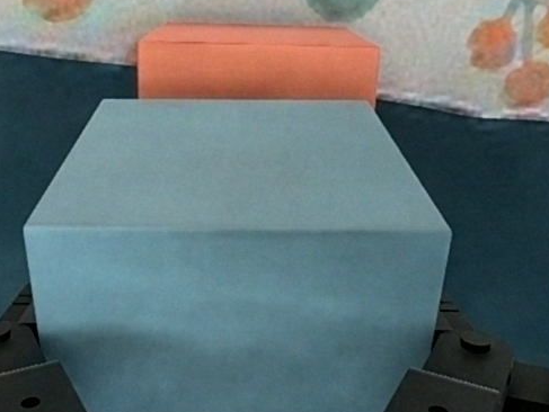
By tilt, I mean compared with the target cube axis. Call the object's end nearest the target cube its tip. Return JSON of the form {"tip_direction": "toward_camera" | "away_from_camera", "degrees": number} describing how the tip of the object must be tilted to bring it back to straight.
{"tip_direction": "away_from_camera", "degrees": 7.3}
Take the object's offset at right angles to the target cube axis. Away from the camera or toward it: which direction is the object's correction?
Toward the camera.
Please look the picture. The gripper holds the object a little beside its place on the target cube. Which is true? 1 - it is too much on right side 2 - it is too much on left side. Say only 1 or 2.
2
